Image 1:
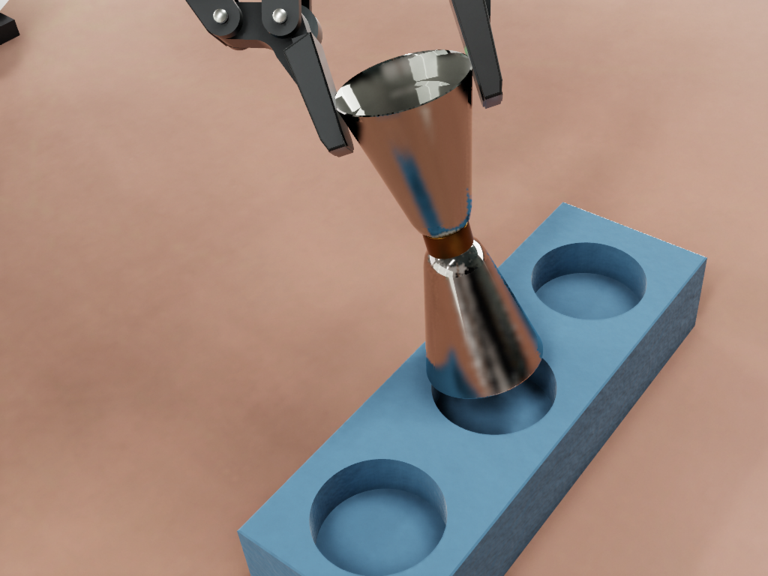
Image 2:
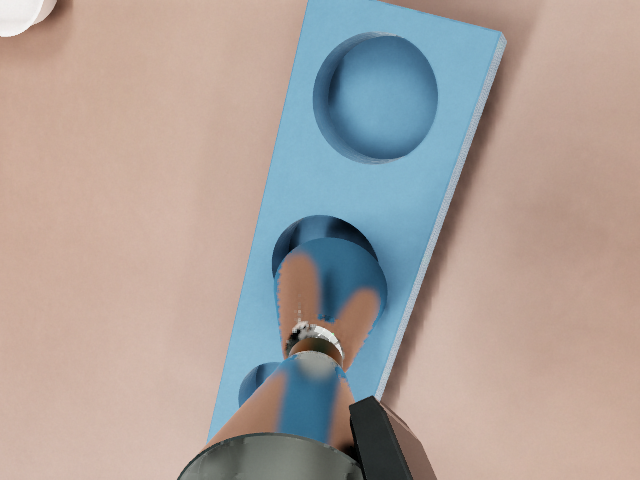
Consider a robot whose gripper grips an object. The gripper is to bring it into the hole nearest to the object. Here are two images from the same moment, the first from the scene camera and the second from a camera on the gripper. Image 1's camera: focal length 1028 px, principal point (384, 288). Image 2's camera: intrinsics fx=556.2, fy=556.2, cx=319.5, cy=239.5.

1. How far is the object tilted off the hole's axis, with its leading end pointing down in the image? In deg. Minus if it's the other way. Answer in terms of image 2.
-4
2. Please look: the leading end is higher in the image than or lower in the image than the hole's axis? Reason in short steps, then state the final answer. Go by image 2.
Leading end at (330, 291), hole at (324, 271)
Gap along the axis ≈ 7.8 mm
Pushed straight in, it lands at (336, 285)
Its miss has a component of 12.1 px down in the image
Scale that way ≈ 2.3 px/mm
Offset = 12.1 / 2.3 = 5.3 mm
Final answer: Lower
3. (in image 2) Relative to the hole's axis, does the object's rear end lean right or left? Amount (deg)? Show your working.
Leading end at (330, 291)
50 mm back along its center line: (316, 356)
If it were straight, that would be at (277, 342)
The difference has a component of 37.0 px right
At about 2.95 px/mm, that's 37.0 / 2.95 = 12.5 mm
Its rear end leans asin(12.5 / 50) = 14° that way, so its leading end points left
Final answer: 14° right
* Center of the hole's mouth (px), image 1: (493, 385)
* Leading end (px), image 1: (484, 358)
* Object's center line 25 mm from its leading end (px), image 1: (469, 307)
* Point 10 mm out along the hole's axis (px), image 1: (493, 367)
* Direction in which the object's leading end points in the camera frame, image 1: [0.28, 0.80, 0.53]
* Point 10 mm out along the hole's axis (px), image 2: (315, 278)
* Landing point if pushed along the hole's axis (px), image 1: (484, 372)
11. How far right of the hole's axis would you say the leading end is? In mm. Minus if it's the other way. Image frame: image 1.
-3.4
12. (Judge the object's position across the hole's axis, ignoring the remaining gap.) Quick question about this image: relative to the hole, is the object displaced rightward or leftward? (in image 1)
It's displaced leftward.
